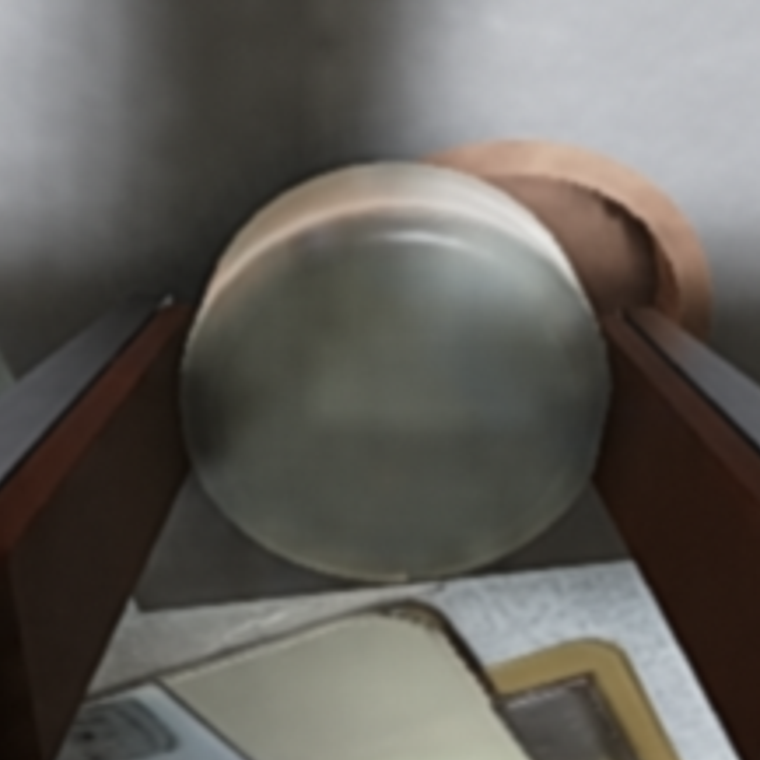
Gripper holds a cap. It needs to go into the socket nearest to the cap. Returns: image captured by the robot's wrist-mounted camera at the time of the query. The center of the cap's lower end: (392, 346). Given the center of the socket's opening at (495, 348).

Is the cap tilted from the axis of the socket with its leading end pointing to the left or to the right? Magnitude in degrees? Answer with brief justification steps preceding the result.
Leading end at (392, 346)
10 mm back along its center line: (394, 395)
If it were straight, that would be at (394, 402)
The difference has a component of 1.2 px to the right
At about 9.87 px/mm, that's 1.2 / 9.87 = 0.1 mm
Its tail end leans asin(0.1 / 10) = 1° that way, so its leading end points to the left
Answer: left, 1°

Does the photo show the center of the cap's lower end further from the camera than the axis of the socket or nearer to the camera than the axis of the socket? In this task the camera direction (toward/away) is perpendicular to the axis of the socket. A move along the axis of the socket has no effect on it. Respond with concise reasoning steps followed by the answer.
Leading end at (392, 346), socket at (495, 348)
Gap along the axis ≈ 4.2 mm
Pushed straight in, it lands at (391, 326)
Its miss has a component of 37.2 px nearer to the camera
Scale that way ≈ 7.15 px/mm
Offset = 37.2 / 7.15 = 5.2 mm
Answer: nearer

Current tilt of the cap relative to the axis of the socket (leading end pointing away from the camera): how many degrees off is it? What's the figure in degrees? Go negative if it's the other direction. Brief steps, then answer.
Leading end at (392, 346)
10 mm back along its center line: (394, 395)
If it were straight, that would be at (394, 402)
The difference has a component of 6.8 px nearer to the camera
At about 7.85 px/mm, that's 6.8 / 7.85 = 0.9 mm
Its tail end leans asin(0.9 / 10) = 5° that way, so its leading end points further from the camera
Answer: +5
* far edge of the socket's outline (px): (507, 479)
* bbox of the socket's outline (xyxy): [314, 173, 680, 480]
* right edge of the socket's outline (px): (681, 323)
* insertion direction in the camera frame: [-0.02, -0.62, 0.78]
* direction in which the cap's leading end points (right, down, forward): [-0.02, -0.55, 0.83]
